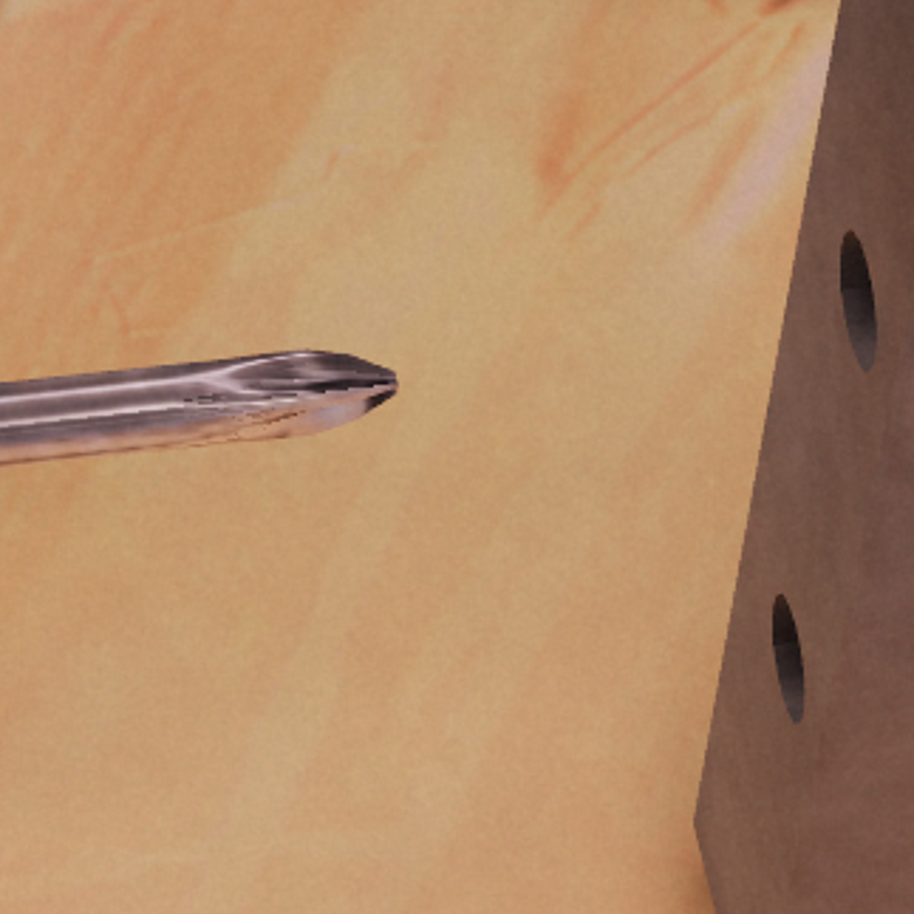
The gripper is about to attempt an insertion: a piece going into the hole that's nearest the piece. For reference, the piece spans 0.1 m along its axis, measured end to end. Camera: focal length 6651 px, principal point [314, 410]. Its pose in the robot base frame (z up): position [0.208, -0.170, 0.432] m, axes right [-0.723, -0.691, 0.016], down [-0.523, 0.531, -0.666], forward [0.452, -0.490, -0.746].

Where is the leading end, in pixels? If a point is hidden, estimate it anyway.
[396, 382]
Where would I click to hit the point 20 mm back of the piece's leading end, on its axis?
[108, 413]
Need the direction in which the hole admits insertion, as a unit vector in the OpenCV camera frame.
[0.98, -0.13, 0.14]
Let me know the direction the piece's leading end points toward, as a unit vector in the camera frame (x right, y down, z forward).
[0.98, -0.11, 0.16]
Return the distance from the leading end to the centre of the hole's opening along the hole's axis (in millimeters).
32.3 mm
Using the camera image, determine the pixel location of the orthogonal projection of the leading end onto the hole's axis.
[398, 361]
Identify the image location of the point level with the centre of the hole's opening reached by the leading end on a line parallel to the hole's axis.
[853, 322]
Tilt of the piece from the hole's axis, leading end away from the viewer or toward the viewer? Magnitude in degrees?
away, 2°
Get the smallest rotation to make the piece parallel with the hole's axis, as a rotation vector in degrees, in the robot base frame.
[-2, 1, 0]
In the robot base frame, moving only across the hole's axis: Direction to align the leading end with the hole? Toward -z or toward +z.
+z
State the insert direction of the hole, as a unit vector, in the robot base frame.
[-0.58, -0.81, 0.00]
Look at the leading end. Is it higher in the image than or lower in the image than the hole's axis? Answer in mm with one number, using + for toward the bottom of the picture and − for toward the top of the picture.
1.4
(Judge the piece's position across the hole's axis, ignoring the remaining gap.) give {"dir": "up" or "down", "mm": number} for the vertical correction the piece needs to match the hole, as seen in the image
{"dir": "up", "mm": 1.4}
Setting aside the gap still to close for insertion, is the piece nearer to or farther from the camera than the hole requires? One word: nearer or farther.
farther
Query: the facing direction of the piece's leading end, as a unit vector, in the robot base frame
[-0.58, -0.81, -0.04]
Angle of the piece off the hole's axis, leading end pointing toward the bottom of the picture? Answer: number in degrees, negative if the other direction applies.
1
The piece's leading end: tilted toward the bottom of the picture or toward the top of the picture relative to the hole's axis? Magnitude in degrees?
down, 1°
